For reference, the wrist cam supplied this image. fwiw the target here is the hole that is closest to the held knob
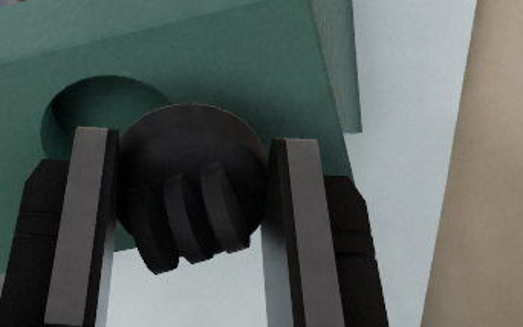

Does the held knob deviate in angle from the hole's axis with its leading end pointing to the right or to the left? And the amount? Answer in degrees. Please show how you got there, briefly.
Leading end at x=189, y=166
20 mm back along its center line: x=189, y=245
If it were straight, that would be at x=187, y=244
The difference has a component of 1.8 px to the right
At about 6.48 px/mm, that's 1.8 / 6.48 = 0.3 mm
Its back end leans asin(0.3 / 20) = 1° that way, so its leading end points to the left
Answer: Left, 1°

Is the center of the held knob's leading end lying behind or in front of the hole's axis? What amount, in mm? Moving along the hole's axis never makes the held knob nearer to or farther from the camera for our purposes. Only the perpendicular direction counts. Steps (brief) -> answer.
Leading end at x=189, y=166, hole at x=113, y=138
Gap along the axis ≈ 11.9 mm
Pushed straight in, it lands at x=190, y=127
Its miss has a component of 18.2 px toward the viewer
Scale that way ≈ 4.4 px/mm
Offset = 18.2 / 4.4 = 4.1 mm
Answer: In front, 4.1 mm

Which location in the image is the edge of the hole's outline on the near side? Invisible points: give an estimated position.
x=117, y=75

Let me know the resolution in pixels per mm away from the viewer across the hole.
4.3

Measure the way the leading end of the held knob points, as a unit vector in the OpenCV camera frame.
[0.05, -0.50, 0.87]
